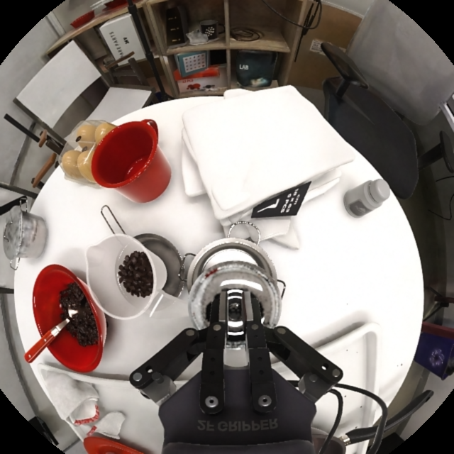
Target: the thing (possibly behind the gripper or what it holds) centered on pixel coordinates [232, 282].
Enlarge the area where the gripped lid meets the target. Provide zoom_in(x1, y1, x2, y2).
zoom_in(120, 190, 310, 380)
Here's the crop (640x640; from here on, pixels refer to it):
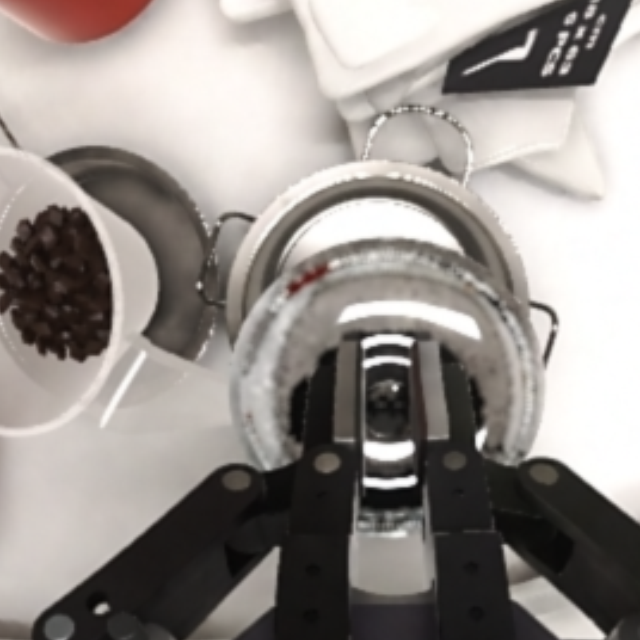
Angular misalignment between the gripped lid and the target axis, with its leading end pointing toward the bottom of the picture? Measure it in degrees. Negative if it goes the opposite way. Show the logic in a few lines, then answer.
Leading end at (387, 395)
10 mm back along its center line: (388, 403)
If it were straight, that would be at (388, 403)
The difference has a component of 0.3 px toward the top of the picture
At about 3.39 px/mm, that's 0.3 / 3.39 = 0.1 mm
Its back end leans asin(0.1 / 10) = 1° that way, so its leading end points toward the bottom of the picture
So: 1
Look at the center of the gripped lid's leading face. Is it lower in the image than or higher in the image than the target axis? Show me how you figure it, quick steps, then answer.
Leading end at (387, 395), target at (377, 312)
Gap along the axis ≈ 15.0 mm
Pushed straight on, it lands at (386, 383)
Its miss has a component of 71.4 px toward the bottom of the picture
Scale that way ≈ 3.09 px/mm
Offset = 71.4 / 3.09 = 23.1 mm
So: lower
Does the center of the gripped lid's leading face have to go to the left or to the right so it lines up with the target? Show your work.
Leading end at (387, 395), target at (377, 312)
Gap along the axis ≈ 15.0 mm
Pushed straight on, it lands at (386, 383)
Its miss has a component of 9.0 px to the right
Scale that way ≈ 3.19 px/mm
Offset = 9.0 / 3.19 = 2.8 mm
So: left
